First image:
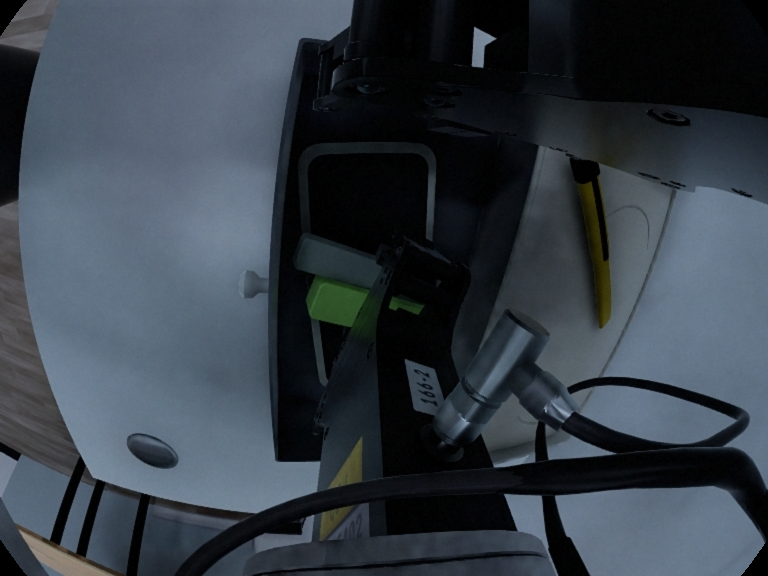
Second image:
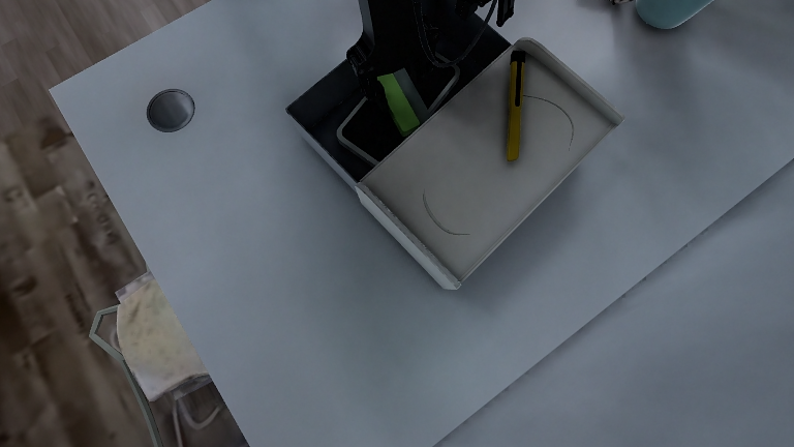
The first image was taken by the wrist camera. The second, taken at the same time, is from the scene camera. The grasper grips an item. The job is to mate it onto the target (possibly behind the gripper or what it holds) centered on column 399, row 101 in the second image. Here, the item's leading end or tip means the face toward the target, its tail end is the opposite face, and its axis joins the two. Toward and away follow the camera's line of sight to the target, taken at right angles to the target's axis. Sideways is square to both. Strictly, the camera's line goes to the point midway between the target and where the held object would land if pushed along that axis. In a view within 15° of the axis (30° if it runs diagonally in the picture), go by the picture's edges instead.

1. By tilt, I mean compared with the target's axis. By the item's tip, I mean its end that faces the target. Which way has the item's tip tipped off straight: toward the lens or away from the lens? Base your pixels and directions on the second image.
Away from the lens, by 5°.
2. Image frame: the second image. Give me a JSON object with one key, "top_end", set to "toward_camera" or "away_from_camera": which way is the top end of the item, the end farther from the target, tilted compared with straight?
{"top_end": "toward_camera"}
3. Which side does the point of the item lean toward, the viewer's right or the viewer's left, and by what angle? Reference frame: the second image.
The viewer's left, 2°
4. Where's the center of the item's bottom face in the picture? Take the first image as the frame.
(375, 289)
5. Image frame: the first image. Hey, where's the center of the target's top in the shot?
(371, 283)
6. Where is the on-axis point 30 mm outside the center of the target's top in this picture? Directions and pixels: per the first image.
(383, 307)
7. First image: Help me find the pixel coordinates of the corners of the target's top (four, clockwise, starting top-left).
(296, 144), (438, 143), (422, 376), (320, 392)
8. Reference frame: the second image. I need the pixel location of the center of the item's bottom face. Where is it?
(399, 98)
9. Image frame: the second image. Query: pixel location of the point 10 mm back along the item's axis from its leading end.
(400, 94)
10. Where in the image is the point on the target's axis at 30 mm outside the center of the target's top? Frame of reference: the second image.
(400, 86)
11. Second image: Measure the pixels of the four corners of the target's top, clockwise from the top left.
(413, 36), (464, 69), (384, 172), (331, 135)
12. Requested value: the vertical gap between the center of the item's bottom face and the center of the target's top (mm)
7.4
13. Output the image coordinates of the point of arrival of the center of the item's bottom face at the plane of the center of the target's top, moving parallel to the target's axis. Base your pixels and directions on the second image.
(399, 102)
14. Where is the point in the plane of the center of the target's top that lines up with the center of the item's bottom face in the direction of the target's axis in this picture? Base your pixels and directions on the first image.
(372, 284)
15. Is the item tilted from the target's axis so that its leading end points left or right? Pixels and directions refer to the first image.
Left
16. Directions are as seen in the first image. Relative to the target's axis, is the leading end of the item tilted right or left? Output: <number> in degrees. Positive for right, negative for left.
-3
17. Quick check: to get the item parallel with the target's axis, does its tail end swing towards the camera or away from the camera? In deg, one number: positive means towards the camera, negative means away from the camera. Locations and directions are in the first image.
5
